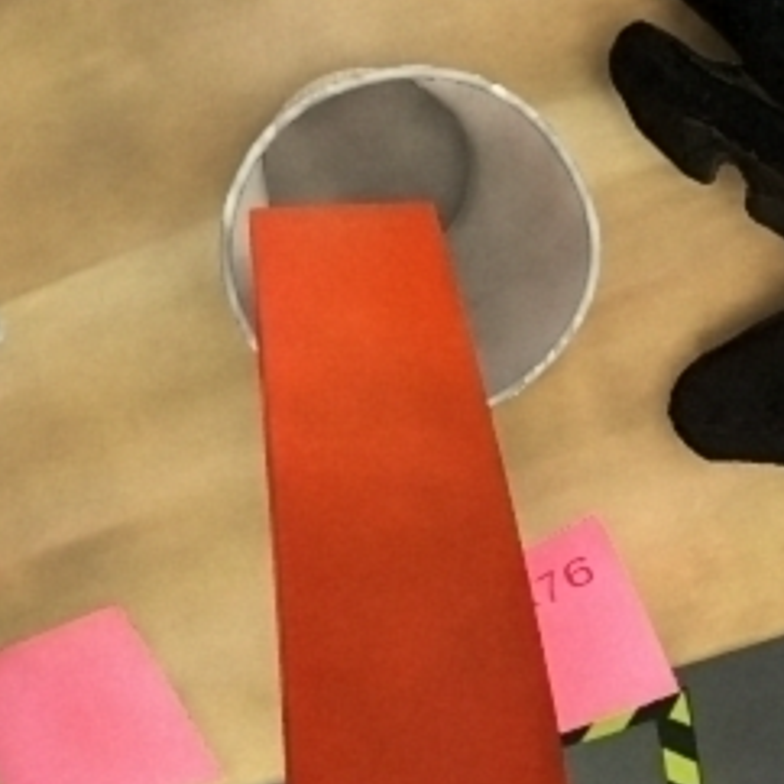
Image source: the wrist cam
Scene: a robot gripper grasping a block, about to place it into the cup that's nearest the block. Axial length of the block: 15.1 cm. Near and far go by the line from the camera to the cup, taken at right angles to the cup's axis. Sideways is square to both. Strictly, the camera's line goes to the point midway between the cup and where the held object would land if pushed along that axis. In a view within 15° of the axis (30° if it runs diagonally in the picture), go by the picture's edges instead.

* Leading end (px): (341,278)
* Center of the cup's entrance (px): (414,255)
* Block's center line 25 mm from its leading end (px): (355,359)
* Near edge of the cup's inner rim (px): (344,89)
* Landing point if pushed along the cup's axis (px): (337,266)
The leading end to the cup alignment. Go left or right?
Right
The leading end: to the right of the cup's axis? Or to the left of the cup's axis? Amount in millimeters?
15.6 mm left
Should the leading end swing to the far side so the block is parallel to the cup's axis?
Yes
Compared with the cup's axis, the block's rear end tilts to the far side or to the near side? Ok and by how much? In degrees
19 deg to the far side
